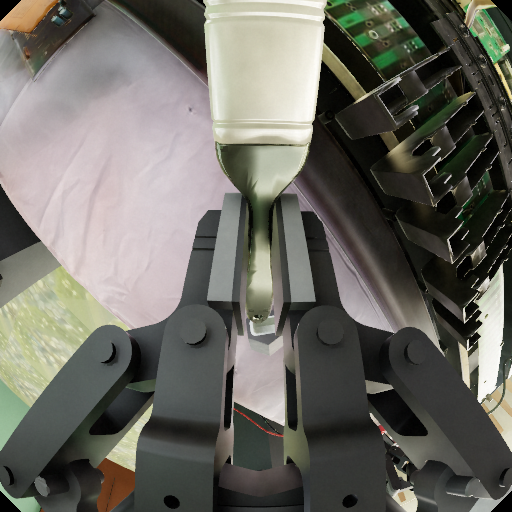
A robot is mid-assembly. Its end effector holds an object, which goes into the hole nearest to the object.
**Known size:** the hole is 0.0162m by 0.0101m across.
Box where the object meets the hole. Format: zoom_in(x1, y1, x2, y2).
zoom_in(210, 260, 310, 360)
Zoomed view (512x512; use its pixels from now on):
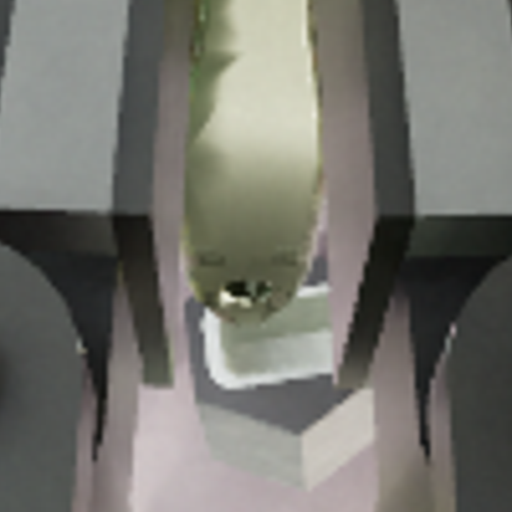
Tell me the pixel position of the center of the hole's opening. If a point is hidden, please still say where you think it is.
[283, 334]
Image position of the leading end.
[245, 302]
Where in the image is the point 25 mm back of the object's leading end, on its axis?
[247, 201]
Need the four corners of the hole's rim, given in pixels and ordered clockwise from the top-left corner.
[215, 309], [339, 290], [353, 360], [225, 380]
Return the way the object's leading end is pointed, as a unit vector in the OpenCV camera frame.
[0.00, 0.62, 0.79]
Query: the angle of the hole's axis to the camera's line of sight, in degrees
25
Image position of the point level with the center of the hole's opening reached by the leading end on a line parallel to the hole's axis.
[254, 359]
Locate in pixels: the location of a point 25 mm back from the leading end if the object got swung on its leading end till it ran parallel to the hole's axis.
[226, 188]
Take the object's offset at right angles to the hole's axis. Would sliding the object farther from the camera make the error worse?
No
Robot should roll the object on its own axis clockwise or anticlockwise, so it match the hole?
anticlockwise
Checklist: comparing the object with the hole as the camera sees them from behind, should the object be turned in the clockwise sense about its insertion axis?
No
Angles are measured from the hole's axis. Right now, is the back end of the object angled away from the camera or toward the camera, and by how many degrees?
Toward the camera, 4 degrees
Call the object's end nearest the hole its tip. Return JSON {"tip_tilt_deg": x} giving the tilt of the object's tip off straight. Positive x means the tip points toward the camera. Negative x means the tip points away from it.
{"tip_tilt_deg": -4}
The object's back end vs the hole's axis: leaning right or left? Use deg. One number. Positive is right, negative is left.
4
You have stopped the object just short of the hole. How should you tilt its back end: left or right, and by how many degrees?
Left, 4°
